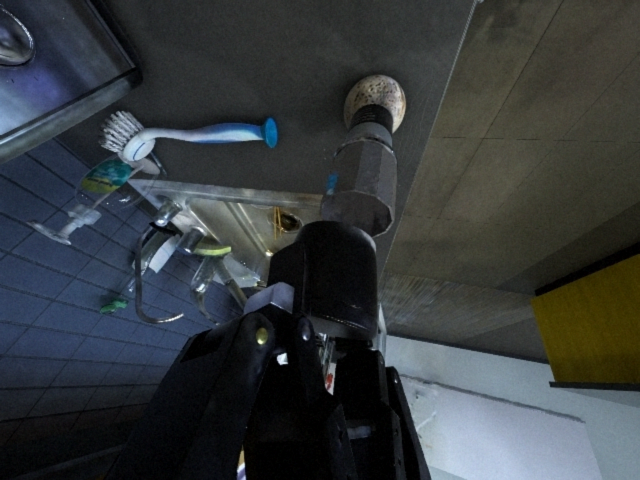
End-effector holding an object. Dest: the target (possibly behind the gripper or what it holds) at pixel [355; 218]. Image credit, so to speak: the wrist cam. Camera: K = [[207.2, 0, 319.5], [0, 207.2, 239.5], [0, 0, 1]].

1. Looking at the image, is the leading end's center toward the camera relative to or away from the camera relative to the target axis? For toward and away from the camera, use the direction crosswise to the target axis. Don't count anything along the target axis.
Away
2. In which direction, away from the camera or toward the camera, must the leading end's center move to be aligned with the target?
Toward
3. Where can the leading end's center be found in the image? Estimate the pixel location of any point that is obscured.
(335, 243)
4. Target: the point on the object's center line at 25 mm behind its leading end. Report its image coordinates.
(327, 279)
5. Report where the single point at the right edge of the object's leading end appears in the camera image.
(374, 251)
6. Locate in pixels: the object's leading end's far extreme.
(333, 259)
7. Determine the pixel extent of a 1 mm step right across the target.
1.5
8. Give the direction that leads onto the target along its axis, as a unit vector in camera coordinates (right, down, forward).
[0.23, -0.82, 0.52]
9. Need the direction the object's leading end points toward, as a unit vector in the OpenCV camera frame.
[0.22, -0.84, 0.50]
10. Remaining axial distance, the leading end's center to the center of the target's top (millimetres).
18.2 mm
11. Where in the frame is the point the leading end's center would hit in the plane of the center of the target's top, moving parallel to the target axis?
(340, 221)
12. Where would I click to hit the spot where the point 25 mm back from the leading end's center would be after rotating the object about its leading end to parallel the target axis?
(327, 278)
